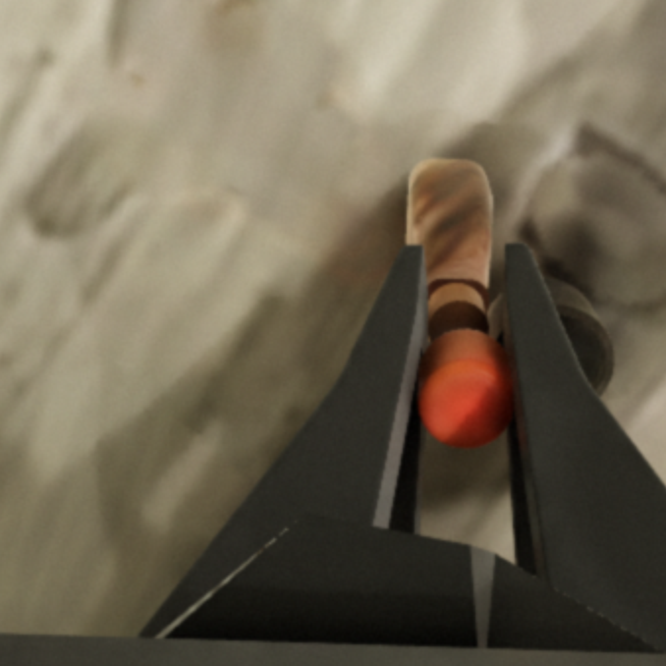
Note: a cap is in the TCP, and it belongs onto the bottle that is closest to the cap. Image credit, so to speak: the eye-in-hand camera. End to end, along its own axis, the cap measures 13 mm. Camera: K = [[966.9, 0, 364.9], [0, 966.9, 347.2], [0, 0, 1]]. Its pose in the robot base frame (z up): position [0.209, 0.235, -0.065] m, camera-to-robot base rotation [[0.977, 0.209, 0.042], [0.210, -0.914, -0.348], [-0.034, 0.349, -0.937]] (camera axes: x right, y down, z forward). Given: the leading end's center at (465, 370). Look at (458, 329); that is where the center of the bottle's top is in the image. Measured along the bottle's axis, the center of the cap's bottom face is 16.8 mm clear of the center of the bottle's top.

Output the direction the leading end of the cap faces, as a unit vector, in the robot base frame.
[0.06, -0.01, -1.00]

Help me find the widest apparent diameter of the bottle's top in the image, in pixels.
61 px

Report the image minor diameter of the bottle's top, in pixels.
57 px

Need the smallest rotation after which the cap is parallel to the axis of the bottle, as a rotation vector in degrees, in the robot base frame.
[1, 3, 0]

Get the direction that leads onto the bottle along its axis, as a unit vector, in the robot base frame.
[0.00, 0.00, -1.00]

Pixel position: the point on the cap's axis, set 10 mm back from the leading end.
(465, 397)

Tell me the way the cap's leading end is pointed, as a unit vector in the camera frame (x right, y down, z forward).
[0.09, -0.32, 0.94]

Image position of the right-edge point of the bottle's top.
(489, 324)

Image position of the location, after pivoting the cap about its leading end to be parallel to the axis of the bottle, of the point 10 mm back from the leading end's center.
(469, 399)

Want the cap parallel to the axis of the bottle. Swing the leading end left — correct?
Yes

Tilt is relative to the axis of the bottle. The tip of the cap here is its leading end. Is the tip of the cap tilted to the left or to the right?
The tip is tilted to the right.

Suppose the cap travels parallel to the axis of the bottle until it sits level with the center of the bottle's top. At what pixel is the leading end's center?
(458, 329)

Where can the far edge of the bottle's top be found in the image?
(463, 357)
